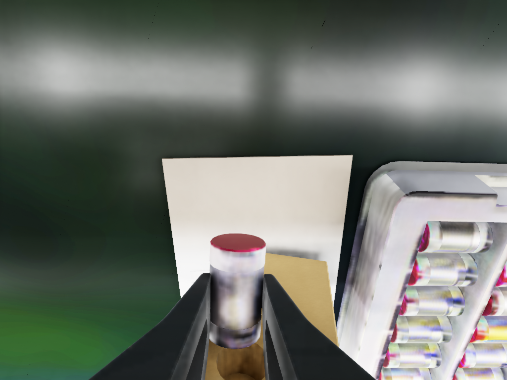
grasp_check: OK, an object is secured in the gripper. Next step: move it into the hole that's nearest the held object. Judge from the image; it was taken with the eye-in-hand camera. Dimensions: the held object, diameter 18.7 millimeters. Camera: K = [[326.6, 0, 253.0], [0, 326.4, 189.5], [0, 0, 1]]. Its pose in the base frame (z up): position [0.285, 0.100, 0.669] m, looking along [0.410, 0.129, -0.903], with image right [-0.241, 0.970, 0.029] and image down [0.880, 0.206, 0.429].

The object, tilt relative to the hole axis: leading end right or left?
Right
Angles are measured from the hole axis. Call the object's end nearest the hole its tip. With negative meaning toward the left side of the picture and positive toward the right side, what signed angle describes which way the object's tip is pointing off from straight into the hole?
+2.1°
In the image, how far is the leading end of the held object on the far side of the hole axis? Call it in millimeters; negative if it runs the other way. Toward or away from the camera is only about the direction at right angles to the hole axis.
0.0
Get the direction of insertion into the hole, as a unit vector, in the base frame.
[0.99, 0.16, 0.00]
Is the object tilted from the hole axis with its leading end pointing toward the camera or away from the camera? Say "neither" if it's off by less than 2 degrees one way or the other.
Toward
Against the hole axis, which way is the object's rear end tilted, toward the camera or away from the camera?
Away
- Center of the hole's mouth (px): (242, 361)
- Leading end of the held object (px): (233, 333)
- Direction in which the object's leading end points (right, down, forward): [-0.05, 0.99, 0.16]
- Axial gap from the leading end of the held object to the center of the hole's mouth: 14.3 mm
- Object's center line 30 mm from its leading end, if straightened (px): (239, 264)
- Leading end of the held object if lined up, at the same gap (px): (245, 334)
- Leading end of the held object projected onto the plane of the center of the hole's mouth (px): (231, 360)
